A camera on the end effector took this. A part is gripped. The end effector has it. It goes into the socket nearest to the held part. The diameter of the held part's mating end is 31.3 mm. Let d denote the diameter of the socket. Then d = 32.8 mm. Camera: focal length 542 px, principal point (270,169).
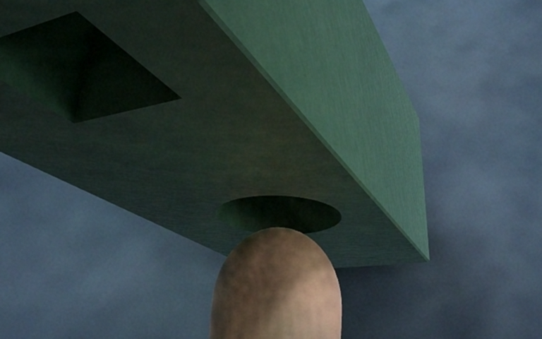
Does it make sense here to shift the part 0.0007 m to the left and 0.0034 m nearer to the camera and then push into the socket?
Not yet. That move goes the wrong way. Tilt the part's rear end 3.8 degrees nearer to the camera, pivoting on its leading end. Move the part 0.0007 m to the left and 0.0034 m further from the camera. Then slide it straight in.
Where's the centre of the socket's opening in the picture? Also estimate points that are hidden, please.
(278,217)
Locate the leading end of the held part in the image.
(280,228)
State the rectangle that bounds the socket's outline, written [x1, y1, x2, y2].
[215, 195, 341, 234]
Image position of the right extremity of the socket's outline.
(341,219)
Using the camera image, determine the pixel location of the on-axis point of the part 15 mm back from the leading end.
(277,288)
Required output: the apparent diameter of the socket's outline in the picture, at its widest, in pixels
126
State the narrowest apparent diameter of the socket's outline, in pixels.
39
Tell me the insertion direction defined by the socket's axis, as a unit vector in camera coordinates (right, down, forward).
[0.04, -0.92, 0.39]
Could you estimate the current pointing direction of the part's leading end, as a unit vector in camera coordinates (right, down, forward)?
[0.06, -0.94, 0.33]
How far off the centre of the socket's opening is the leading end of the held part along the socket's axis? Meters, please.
0.0041 m
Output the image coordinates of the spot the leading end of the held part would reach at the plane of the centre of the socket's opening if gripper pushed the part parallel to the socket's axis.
(281,213)
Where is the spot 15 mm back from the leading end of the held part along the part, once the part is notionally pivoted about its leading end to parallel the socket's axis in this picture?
(278,288)
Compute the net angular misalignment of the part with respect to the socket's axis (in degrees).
4.0
